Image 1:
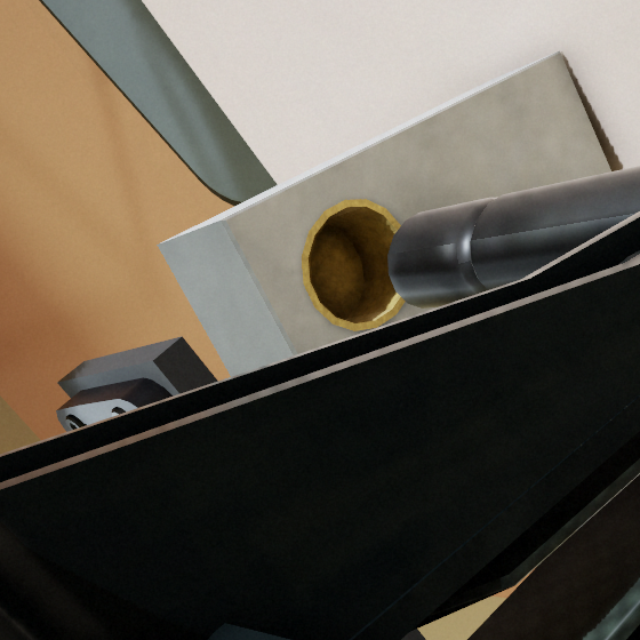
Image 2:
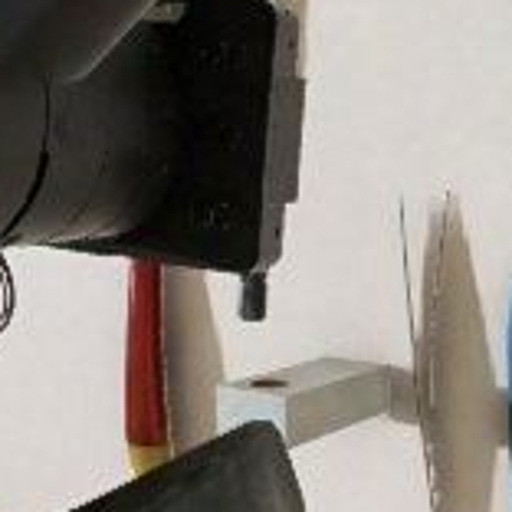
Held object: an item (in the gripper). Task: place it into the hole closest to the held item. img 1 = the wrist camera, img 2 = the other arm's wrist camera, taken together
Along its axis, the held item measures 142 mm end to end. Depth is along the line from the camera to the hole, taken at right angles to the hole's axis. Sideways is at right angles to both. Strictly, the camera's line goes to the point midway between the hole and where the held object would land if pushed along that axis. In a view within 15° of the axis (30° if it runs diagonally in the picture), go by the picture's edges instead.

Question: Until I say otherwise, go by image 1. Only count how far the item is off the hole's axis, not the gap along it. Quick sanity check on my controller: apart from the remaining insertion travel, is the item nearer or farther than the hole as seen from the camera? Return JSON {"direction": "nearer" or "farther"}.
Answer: {"direction": "nearer"}
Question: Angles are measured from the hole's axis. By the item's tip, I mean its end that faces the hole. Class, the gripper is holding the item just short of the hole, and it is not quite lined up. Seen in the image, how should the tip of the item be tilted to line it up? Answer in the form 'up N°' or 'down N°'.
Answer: down 4°
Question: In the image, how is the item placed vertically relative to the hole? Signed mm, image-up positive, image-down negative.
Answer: -1.4 mm
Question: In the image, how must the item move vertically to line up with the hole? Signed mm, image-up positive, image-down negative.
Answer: +1.4 mm
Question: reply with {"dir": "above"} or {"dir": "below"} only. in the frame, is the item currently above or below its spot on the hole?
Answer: {"dir": "below"}
